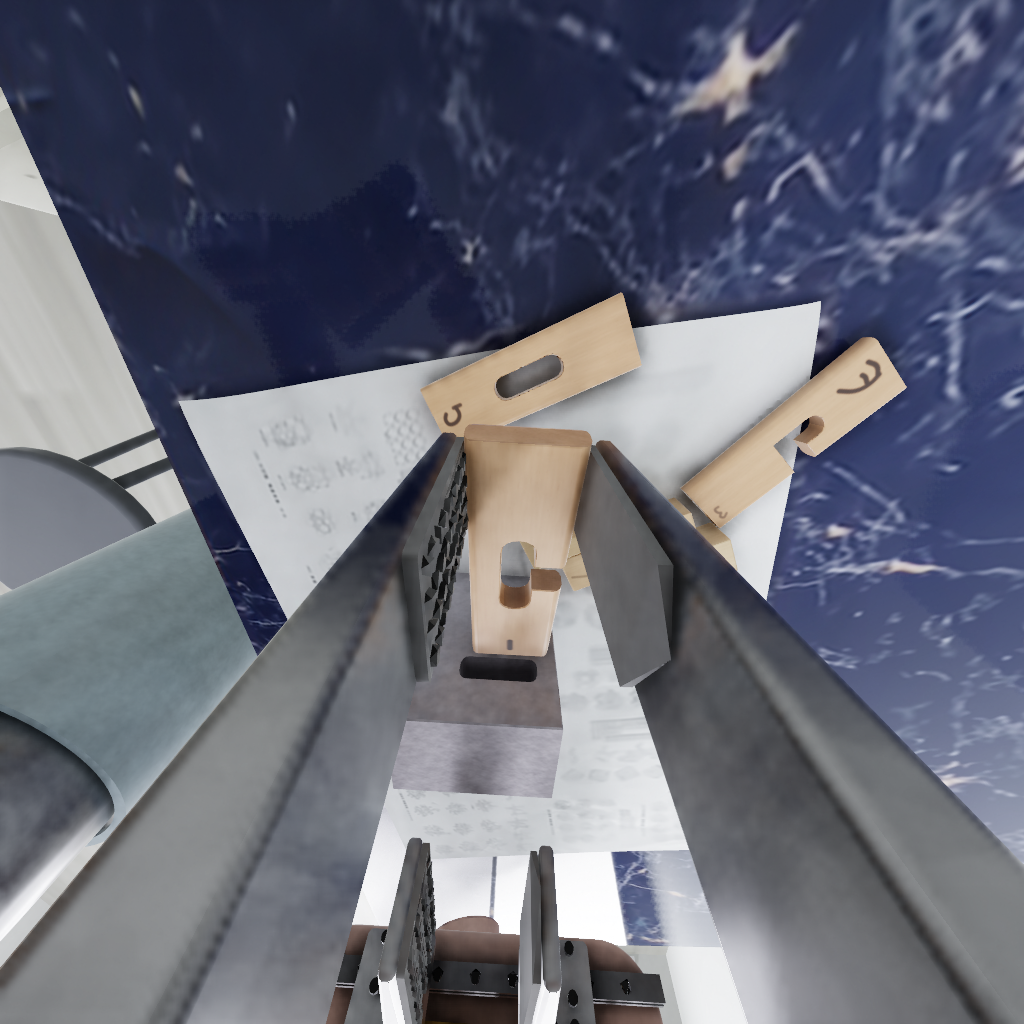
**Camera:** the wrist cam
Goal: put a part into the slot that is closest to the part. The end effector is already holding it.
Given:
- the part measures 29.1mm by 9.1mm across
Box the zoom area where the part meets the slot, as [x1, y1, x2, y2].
[320, 350, 680, 710]
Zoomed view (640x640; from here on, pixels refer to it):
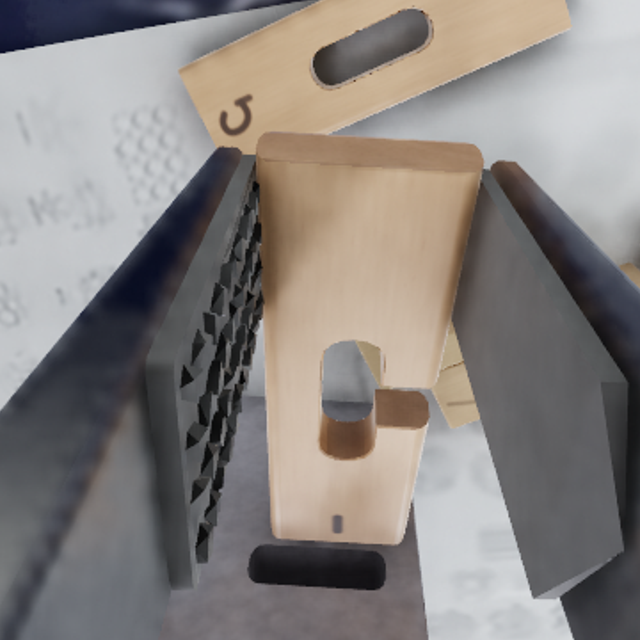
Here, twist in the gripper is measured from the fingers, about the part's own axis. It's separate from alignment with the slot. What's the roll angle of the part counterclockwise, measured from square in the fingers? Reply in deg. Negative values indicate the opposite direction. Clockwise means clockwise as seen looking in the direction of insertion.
-1
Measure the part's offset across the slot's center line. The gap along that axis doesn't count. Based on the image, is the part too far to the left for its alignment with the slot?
No
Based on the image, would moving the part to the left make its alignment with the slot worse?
No
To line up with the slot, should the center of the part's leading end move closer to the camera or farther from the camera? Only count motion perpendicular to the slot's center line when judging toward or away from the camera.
closer
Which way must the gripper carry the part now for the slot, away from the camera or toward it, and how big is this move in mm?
Toward the camera, 1.9 mm.
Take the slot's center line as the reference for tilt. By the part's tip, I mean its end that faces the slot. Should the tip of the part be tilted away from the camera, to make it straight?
No
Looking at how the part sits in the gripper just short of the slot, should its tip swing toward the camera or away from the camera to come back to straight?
Its tip should swing 15° toward the camera.
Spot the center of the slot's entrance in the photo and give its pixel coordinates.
[317, 566]
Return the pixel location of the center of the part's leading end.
[338, 523]
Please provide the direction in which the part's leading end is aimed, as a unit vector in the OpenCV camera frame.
[-0.05, 0.77, 0.63]
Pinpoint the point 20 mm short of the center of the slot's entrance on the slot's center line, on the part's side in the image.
[320, 497]
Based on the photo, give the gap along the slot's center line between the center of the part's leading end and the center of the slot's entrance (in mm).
11.2 mm
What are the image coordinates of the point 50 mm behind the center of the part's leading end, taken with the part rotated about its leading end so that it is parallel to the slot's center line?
[351, 321]
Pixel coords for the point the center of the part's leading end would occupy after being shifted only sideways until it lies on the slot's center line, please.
[319, 529]
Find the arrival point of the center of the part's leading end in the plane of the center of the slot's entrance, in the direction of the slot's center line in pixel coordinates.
[335, 560]
